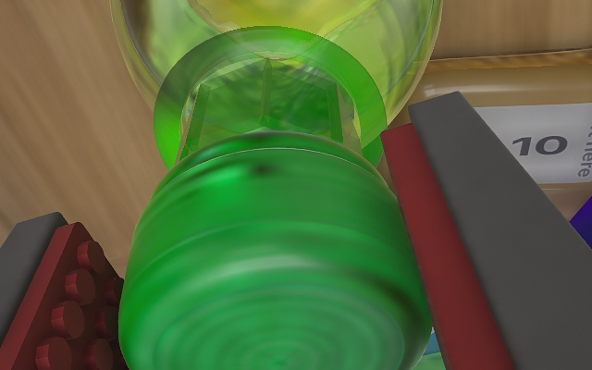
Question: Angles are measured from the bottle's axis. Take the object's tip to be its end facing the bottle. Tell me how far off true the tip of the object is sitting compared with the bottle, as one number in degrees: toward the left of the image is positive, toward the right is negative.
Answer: 4°

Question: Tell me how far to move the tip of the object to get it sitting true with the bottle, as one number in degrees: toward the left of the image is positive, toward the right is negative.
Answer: -4°

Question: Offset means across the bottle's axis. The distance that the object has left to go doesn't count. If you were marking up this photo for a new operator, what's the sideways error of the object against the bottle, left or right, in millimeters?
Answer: Right, 0.7 mm

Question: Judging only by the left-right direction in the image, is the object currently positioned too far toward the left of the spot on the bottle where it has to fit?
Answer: No

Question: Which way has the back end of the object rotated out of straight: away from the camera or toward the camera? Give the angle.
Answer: Away from the camera, 2°
